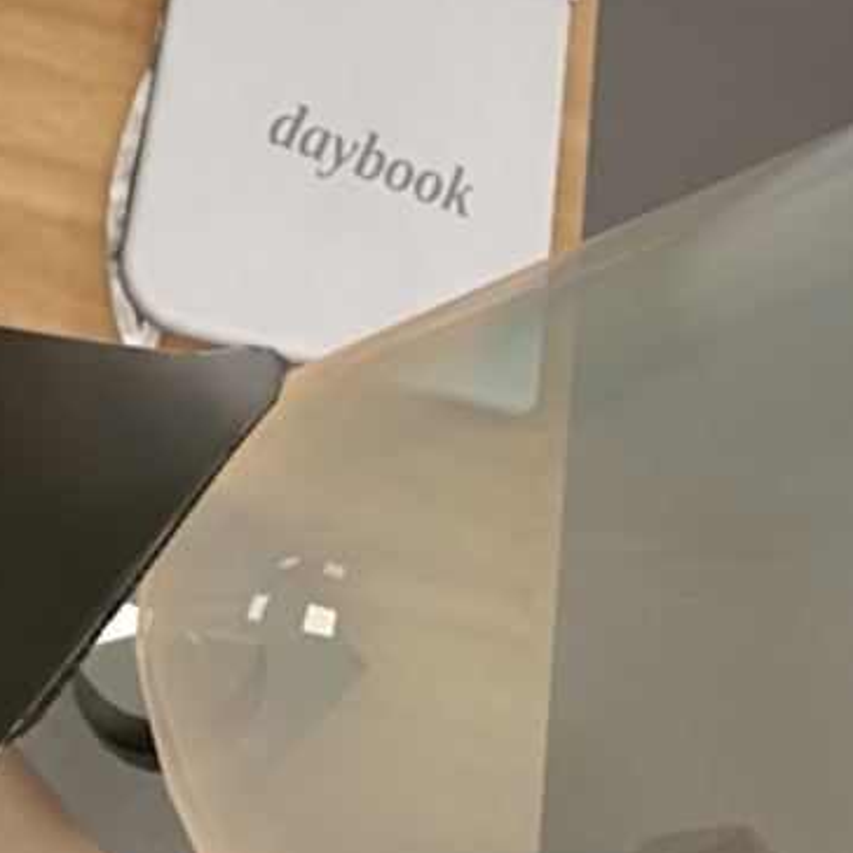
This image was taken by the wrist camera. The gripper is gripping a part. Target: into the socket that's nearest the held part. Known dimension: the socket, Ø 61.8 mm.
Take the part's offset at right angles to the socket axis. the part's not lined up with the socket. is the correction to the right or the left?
to the right
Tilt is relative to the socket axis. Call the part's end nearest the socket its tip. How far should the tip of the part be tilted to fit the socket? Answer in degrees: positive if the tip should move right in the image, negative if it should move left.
+3°
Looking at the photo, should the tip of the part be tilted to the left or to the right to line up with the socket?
To the right.
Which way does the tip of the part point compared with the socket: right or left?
Left
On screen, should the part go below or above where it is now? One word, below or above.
below
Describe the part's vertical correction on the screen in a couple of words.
Move it down
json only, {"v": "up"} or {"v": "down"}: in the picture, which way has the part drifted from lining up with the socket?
{"v": "up"}
